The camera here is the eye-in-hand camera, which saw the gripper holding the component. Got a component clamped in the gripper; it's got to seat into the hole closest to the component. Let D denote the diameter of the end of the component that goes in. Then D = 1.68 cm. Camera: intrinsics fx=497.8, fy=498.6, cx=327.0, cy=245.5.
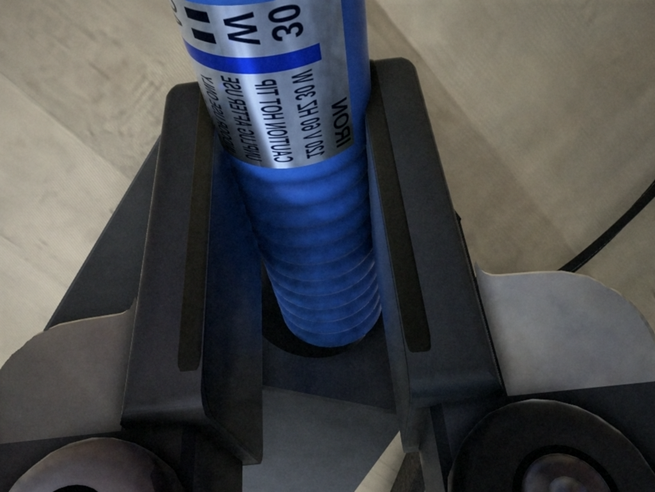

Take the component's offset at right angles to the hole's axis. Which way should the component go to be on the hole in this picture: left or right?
left
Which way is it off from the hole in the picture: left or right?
Right
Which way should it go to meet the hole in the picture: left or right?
Left
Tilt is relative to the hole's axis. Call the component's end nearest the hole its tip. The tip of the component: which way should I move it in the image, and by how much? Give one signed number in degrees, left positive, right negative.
16°
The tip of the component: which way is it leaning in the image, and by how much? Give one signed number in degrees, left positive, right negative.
-16°
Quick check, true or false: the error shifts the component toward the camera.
True
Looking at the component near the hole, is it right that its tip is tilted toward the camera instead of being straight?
No
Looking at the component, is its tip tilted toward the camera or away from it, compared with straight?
away
